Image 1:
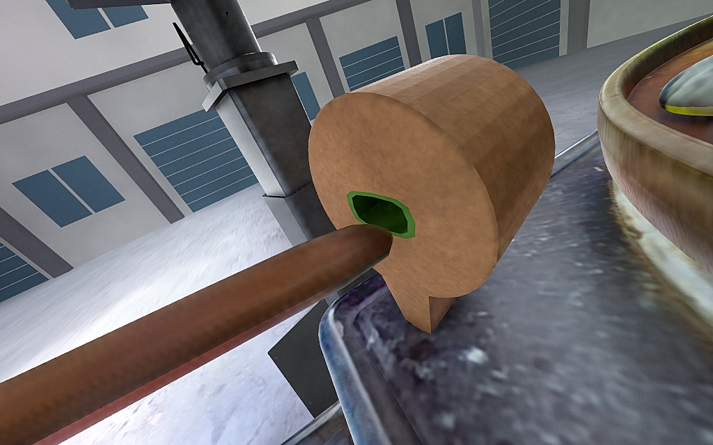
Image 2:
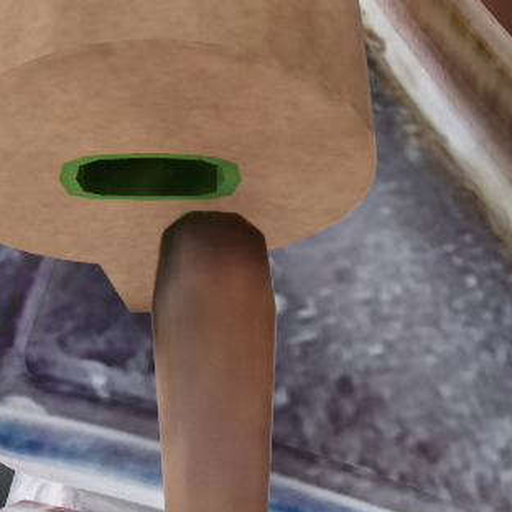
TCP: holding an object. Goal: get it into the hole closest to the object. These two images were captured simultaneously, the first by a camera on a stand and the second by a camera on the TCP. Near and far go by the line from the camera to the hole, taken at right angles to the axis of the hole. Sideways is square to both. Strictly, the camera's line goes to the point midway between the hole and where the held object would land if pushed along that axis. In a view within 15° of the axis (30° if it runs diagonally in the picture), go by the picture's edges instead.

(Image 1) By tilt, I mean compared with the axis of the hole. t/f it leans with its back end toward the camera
true
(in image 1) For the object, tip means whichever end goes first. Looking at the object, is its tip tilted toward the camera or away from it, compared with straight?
away
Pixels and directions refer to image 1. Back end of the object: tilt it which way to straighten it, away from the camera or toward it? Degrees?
Away from the camera, 8°
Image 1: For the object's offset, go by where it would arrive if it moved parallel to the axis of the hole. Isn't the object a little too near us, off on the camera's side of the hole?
Yes
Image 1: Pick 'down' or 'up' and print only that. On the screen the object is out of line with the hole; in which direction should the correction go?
up
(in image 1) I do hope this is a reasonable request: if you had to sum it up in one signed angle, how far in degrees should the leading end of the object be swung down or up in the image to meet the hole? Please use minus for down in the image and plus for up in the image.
+12°
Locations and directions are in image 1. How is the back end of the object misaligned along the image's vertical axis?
Tilted up
